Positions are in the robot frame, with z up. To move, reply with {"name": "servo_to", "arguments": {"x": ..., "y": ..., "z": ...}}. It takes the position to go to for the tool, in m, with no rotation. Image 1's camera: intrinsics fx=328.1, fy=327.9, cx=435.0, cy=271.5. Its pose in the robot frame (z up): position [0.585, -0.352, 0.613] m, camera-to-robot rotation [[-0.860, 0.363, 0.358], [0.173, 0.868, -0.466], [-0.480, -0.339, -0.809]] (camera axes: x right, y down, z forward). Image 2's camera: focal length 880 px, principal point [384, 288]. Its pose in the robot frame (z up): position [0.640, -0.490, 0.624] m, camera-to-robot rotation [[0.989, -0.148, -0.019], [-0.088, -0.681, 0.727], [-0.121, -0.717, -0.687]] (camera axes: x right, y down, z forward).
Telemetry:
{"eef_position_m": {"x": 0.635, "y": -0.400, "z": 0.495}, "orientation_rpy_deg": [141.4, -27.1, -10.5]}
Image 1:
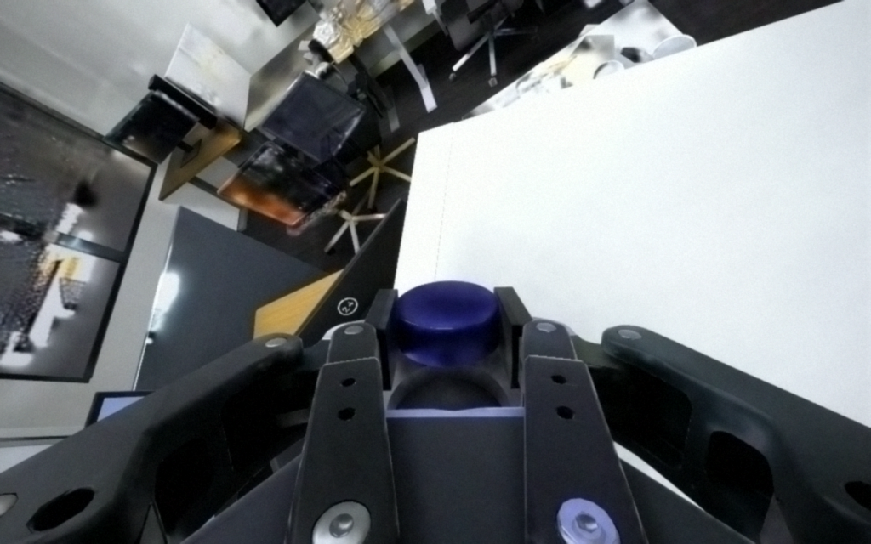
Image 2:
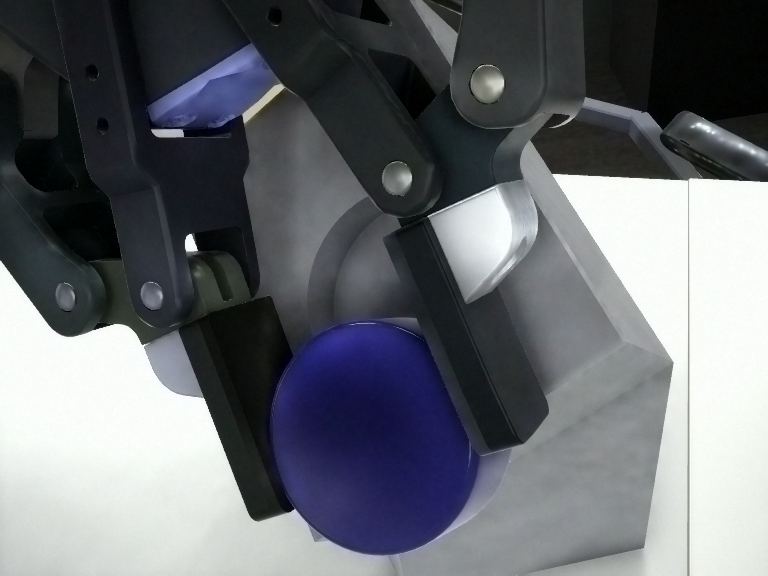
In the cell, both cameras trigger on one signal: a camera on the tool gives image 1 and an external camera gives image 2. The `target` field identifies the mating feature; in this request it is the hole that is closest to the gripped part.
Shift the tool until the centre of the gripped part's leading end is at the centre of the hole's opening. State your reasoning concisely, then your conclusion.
Now at {"x": 0.635, "y": -0.400, "z": 0.495}
Move by {"x": 0.001, "y": 0.028, "z": 0.009}
x: 0.635 + 0.001 = 0.636
y: -0.400 + 0.028 = -0.372
z: 0.495 + 0.009 = 0.504
Answer: {"name": "servo_to", "arguments": {"x": 0.636, "y": -0.372, "z": 0.504}}
